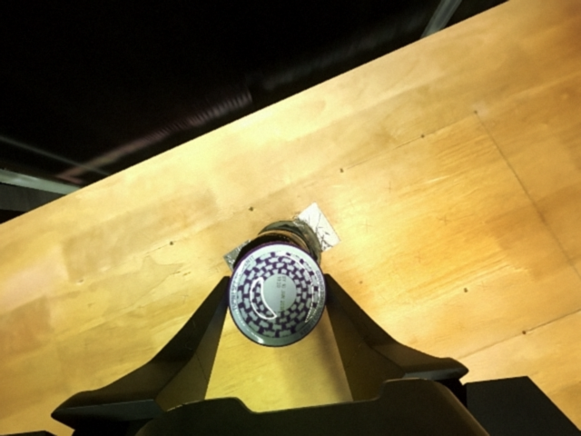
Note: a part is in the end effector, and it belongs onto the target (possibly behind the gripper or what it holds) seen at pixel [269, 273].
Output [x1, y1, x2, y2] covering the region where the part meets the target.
[190, 190, 350, 350]
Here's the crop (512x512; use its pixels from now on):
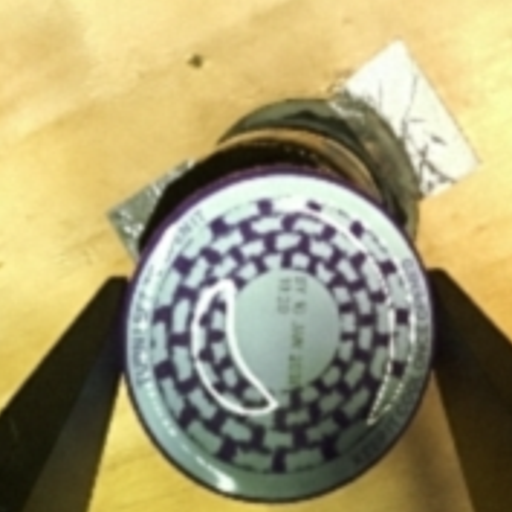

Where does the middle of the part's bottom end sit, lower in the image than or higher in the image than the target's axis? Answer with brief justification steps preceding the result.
Leading end at (282, 321), target at (254, 267)
Gap along the axis ≈ 15.6 mm
Pushed straight on, it lands at (290, 302)
Its miss has a component of 34.5 px toward the bottom of the picture
Scale that way ≈ 4.2 px/mm
Offset = 34.5 / 4.2 = 8.2 mm
Answer: Lower

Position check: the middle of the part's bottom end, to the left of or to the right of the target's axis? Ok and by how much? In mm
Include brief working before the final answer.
Leading end at (282, 321), target at (254, 267)
Gap along the axis ≈ 15.6 mm
Pushed straight on, it lands at (290, 302)
Its miss has a component of 36.3 px to the right
Scale that way ≈ 4.03 px/mm
Offset = 36.3 / 4.03 = 9.0 mm
Answer: Right, 9.0 mm

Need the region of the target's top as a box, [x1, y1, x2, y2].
[137, 146, 374, 393]

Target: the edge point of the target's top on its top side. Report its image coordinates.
(255, 143)

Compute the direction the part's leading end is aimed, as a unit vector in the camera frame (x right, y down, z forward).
[-0.13, 0.17, 0.98]
